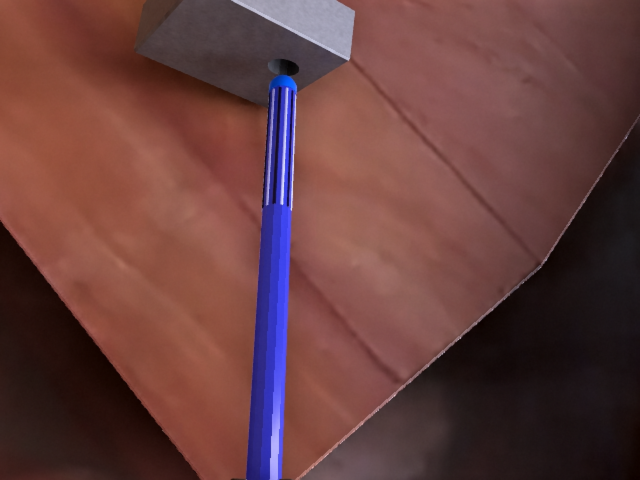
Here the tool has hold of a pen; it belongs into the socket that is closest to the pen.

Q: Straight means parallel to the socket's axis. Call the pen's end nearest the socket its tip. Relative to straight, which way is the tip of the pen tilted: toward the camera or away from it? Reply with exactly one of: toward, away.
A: away

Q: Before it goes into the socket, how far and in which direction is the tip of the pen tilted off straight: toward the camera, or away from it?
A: 12° away from the camera

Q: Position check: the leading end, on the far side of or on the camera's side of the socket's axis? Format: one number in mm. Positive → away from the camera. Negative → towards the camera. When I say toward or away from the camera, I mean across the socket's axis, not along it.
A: -4.2

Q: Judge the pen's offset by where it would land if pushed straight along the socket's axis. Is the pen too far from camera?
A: No

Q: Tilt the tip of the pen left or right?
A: Right

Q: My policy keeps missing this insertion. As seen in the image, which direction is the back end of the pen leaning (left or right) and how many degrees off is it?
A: Right, 4 degrees
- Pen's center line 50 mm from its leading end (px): (274, 264)
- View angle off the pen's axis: 49 deg
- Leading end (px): (283, 81)
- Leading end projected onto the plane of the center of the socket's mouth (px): (286, 59)
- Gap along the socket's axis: 6.4 mm
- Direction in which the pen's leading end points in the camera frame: [0.01, -0.89, 0.46]
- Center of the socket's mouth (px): (283, 67)
